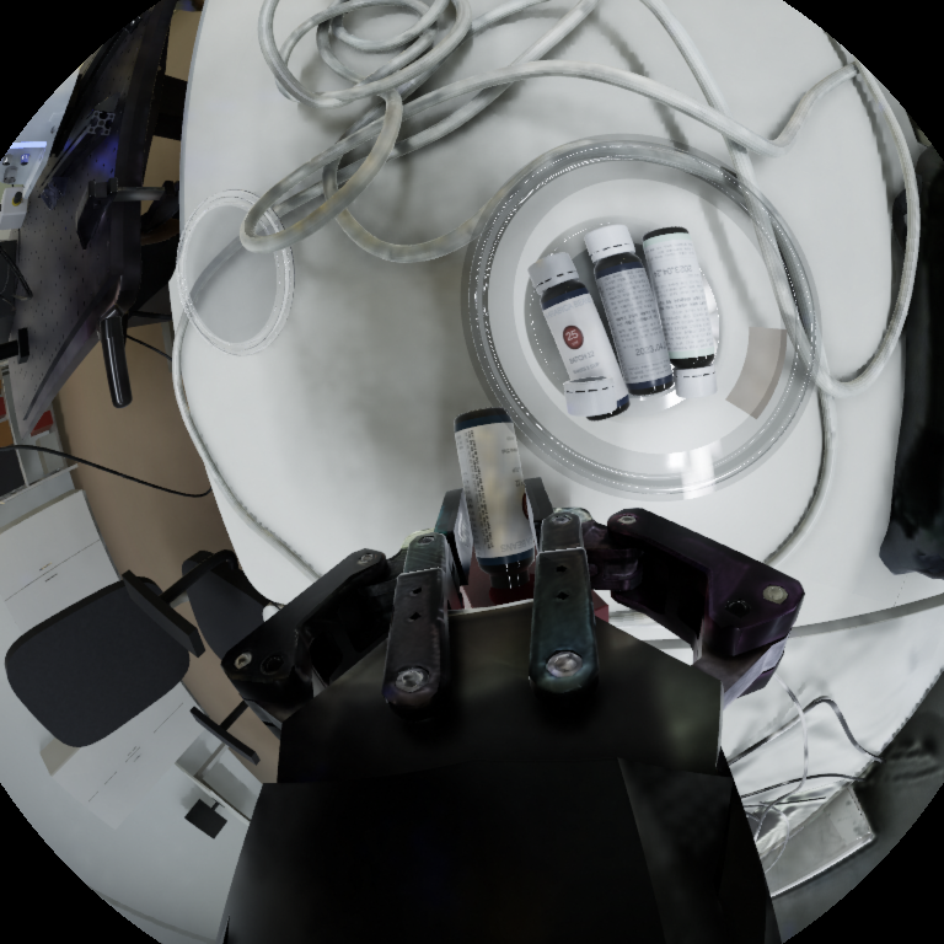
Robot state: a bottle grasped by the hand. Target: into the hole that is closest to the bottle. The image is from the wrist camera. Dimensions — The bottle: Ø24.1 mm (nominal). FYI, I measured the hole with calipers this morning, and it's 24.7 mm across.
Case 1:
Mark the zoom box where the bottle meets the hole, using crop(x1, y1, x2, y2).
crop(410, 330, 750, 670)
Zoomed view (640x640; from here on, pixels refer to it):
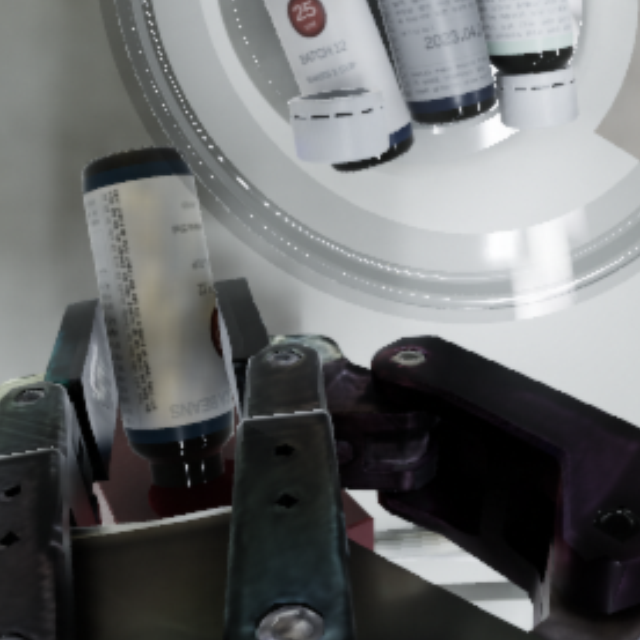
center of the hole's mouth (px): [202, 489]
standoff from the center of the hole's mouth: 5 mm
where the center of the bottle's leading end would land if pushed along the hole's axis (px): [191, 492]
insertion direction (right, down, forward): [0.19, 0.93, 0.31]
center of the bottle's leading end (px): [188, 475]
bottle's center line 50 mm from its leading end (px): [149, 249]
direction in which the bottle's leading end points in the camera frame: [0.17, 0.98, -0.03]
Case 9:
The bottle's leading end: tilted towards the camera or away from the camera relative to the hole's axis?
towards
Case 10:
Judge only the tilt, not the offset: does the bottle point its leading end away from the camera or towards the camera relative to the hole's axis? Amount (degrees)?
towards, 20 degrees
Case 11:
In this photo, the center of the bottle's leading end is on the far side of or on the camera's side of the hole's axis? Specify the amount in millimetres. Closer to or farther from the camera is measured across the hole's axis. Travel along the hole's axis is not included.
0 mm
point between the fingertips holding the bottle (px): [165, 331]
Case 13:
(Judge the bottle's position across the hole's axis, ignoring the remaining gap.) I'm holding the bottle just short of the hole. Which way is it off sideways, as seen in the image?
Left.
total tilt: 20 degrees
